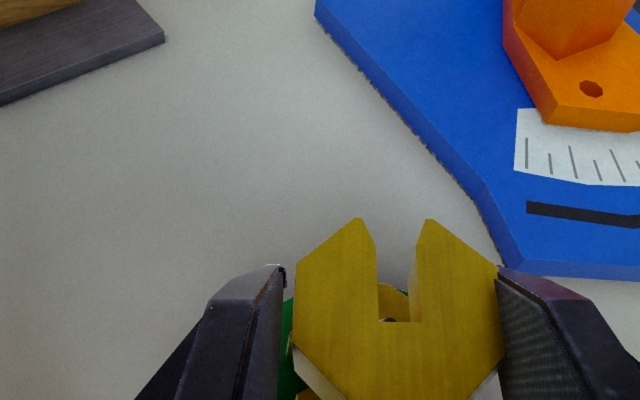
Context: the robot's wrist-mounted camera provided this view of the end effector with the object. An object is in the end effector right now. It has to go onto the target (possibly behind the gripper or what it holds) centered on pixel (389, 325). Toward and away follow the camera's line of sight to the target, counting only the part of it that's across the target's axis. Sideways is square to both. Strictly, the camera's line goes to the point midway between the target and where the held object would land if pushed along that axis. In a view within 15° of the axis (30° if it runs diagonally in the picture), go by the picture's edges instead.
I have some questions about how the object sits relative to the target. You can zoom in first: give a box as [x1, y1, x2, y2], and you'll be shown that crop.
[230, 90, 540, 400]
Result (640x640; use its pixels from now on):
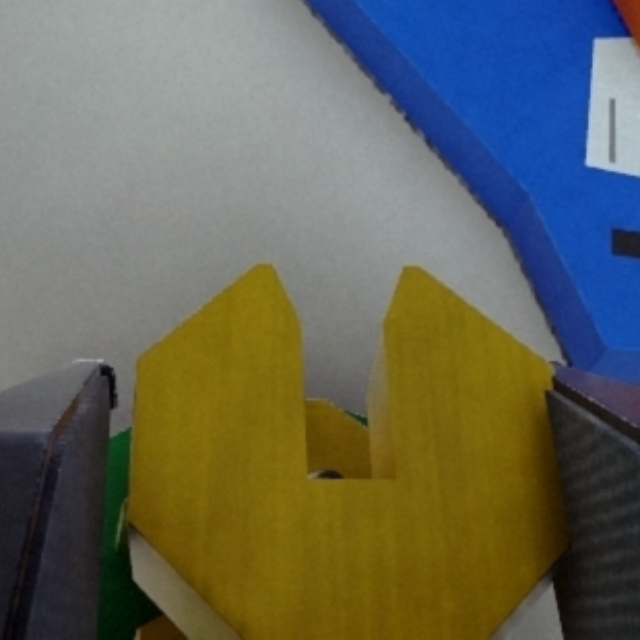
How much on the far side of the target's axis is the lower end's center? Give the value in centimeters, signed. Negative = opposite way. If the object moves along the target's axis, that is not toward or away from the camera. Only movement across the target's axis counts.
-0.36
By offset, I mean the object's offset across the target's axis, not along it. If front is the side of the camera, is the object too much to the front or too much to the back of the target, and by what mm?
Too much to the front, 3.6 mm.
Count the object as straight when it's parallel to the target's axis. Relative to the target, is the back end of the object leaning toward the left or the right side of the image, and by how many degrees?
Toward the left side, 7 degrees
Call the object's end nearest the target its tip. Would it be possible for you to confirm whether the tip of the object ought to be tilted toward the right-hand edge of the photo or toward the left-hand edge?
It ought to be tilted toward the left-hand edge.
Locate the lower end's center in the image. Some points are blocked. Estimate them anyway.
(335, 505)
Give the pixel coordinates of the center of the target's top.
(329, 487)
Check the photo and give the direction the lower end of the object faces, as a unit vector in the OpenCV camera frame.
[0.01, 0.61, 0.79]
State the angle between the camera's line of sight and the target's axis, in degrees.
26°
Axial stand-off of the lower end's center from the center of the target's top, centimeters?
0.46 cm
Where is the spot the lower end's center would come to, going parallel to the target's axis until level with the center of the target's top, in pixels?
(324, 524)
